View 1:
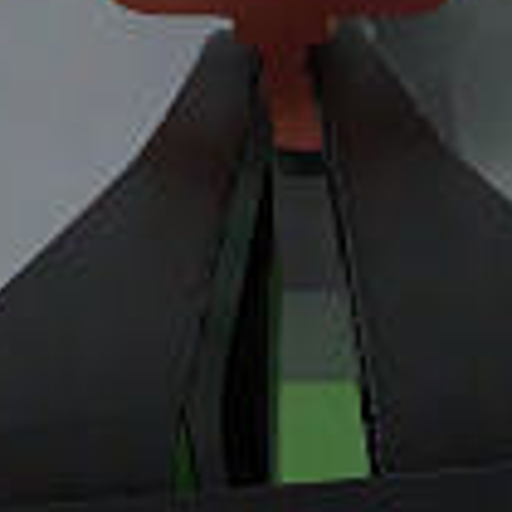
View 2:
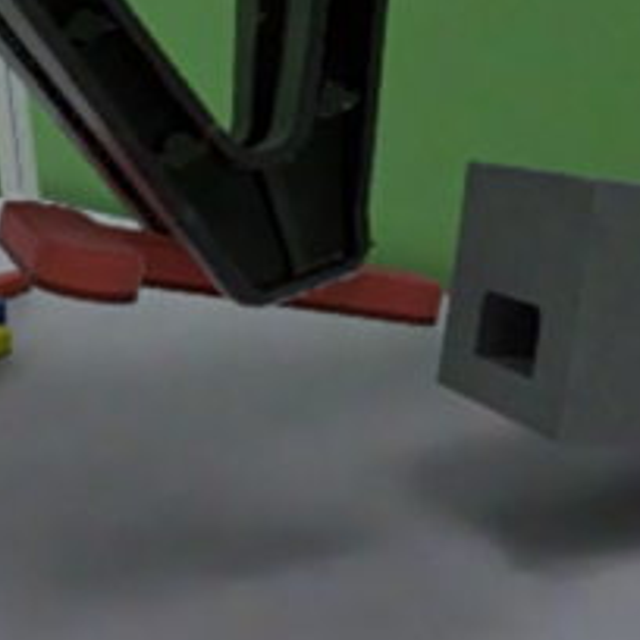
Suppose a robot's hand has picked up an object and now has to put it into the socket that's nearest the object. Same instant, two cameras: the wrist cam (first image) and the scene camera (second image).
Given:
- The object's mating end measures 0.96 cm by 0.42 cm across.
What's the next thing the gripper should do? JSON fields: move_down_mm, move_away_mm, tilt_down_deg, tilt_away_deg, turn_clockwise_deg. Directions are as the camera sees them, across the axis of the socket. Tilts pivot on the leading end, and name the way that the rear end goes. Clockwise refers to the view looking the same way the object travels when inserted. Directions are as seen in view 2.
{"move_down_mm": 2.7, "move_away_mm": 2.6, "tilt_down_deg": 3, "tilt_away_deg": -1, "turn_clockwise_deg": -2}
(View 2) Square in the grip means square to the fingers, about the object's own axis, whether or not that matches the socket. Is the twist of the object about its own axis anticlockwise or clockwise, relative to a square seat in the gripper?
Clockwise
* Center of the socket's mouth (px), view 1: [332, 146]
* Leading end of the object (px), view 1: [306, 134]
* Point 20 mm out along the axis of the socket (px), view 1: [318, 69]
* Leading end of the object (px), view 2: [436, 300]
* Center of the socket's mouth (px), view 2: [507, 332]
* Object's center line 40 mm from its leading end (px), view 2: [53, 244]
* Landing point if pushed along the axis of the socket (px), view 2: [521, 307]
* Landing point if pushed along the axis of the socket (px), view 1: [314, 171]
